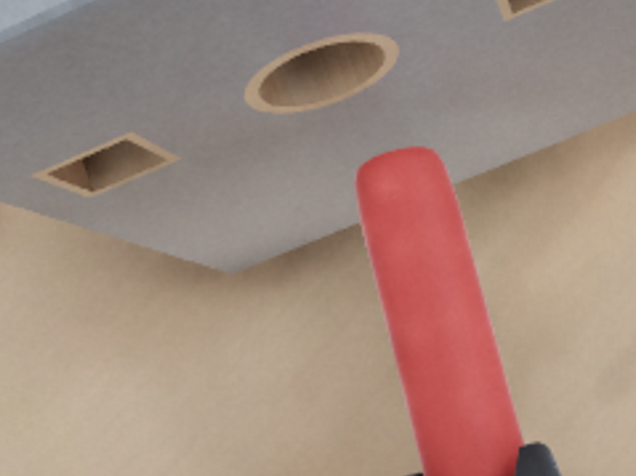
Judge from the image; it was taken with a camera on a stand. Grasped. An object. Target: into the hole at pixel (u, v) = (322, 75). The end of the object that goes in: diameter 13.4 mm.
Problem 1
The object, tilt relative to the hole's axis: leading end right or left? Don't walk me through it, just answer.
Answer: Right

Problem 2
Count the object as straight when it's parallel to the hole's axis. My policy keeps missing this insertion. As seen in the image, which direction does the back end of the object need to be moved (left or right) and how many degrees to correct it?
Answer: Right, 5 degrees

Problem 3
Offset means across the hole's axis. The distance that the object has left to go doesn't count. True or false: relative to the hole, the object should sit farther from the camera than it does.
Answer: False
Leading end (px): (396, 162)
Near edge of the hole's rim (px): (311, 49)
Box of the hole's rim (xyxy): [258, 41, 384, 106]
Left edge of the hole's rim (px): (260, 97)
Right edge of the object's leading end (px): (440, 150)
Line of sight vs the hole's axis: 68°
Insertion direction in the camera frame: [-0.34, -0.94, 0.07]
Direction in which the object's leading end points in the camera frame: [-0.25, -0.96, 0.09]
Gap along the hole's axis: 10.4 mm
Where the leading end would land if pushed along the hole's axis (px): (370, 90)
